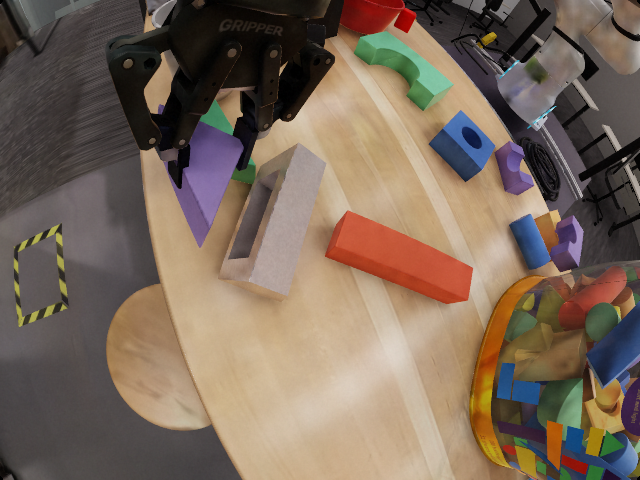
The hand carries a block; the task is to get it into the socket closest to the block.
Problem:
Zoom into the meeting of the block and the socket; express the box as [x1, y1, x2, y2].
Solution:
[50, 100, 310, 360]
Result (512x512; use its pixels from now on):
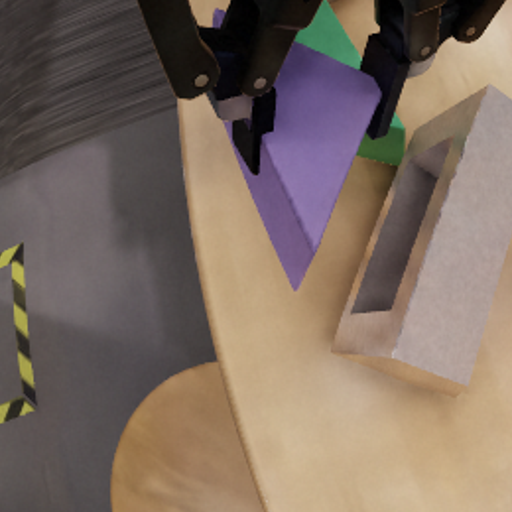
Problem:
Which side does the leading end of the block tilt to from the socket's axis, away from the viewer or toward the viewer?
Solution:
toward
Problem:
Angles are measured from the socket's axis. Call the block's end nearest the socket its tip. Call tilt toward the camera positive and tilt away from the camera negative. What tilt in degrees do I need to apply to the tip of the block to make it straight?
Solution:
-11°
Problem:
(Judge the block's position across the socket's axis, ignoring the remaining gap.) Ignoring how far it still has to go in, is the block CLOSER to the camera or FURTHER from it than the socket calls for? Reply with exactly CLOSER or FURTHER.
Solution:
CLOSER
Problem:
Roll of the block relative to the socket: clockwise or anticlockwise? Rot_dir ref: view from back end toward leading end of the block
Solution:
anticlockwise
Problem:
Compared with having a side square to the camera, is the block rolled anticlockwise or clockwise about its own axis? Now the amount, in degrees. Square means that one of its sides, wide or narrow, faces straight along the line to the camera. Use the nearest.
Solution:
anticlockwise, 33°
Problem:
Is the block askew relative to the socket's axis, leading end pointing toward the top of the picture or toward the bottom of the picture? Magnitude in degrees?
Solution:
up, 5°
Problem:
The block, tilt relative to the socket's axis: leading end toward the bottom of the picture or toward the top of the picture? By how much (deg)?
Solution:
up, 5°
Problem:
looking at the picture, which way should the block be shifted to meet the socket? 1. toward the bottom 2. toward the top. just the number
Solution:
1
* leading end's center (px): (340, 184)
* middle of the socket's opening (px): (400, 224)
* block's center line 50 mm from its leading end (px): (218, 130)
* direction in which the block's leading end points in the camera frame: [0.83, 0.37, 0.41]
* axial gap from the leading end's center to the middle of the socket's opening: 32 mm
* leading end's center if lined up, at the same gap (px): (331, 187)
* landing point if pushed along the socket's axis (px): (412, 224)
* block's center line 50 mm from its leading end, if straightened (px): (221, 118)
